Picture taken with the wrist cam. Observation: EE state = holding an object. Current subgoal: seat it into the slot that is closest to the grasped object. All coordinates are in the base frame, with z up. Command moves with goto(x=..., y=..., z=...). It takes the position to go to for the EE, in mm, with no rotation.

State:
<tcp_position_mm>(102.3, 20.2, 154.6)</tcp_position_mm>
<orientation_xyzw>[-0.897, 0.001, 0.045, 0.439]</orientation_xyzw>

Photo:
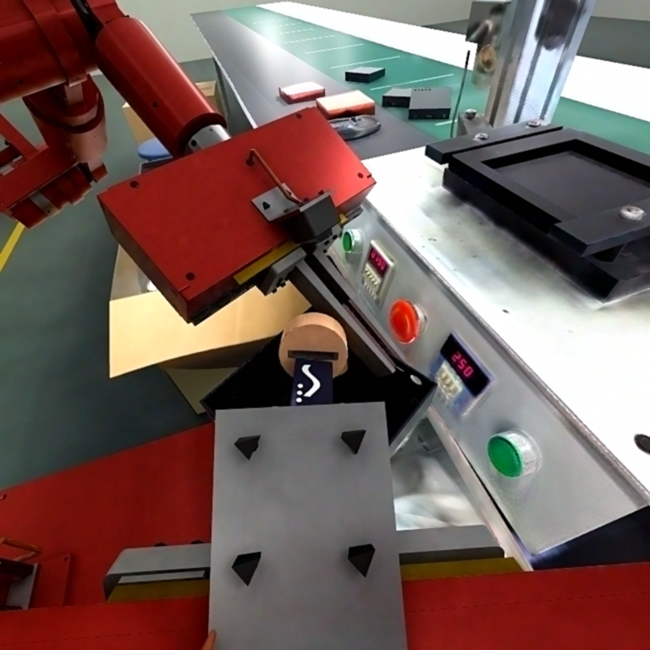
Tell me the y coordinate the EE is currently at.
20.2
